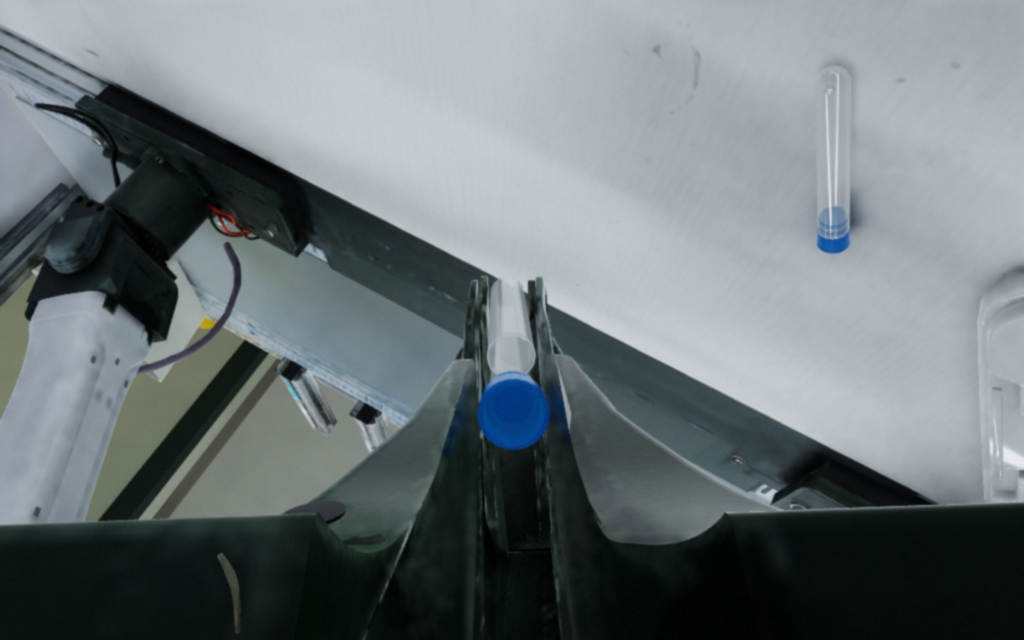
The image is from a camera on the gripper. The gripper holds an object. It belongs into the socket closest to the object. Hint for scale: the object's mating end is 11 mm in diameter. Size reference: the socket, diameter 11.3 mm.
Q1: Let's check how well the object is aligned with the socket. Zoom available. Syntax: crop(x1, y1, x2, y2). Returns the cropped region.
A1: crop(380, 300, 570, 490)
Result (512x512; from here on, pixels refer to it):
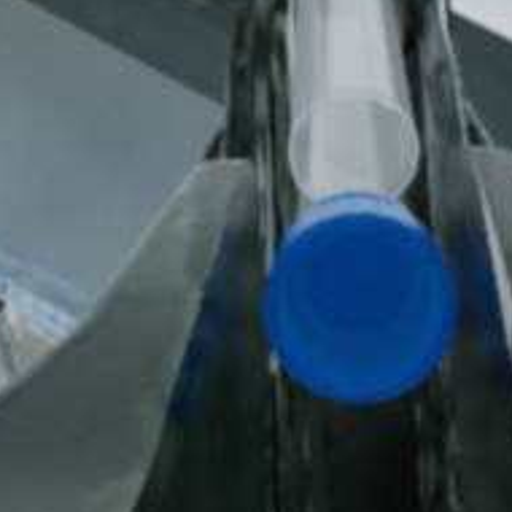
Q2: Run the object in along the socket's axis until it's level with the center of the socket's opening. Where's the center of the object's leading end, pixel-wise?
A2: (348, 122)
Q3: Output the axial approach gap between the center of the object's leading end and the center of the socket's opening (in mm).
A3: 35.2 mm
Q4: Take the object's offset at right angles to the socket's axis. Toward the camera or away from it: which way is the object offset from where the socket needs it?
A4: Toward
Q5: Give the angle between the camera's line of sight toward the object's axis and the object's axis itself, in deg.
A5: 11°
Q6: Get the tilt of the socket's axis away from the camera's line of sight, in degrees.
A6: 18°
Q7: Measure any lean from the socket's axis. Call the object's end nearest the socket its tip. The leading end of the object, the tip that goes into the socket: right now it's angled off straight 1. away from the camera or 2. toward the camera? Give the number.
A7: 1
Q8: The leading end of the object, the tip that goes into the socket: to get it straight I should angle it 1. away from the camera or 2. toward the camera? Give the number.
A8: 2
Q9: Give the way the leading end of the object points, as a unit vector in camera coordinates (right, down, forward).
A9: [-0.01, -0.09, 1.00]
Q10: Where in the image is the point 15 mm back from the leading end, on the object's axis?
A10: (359, 303)
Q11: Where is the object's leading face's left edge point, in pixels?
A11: (283, 264)
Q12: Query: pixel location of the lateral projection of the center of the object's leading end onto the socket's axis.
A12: (362, 294)
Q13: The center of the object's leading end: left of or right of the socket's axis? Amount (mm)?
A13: left, 0.3 mm
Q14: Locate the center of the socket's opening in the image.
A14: (353, 151)
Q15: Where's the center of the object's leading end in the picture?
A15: (356, 259)
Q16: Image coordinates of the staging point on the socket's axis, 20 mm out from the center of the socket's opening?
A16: (358, 225)
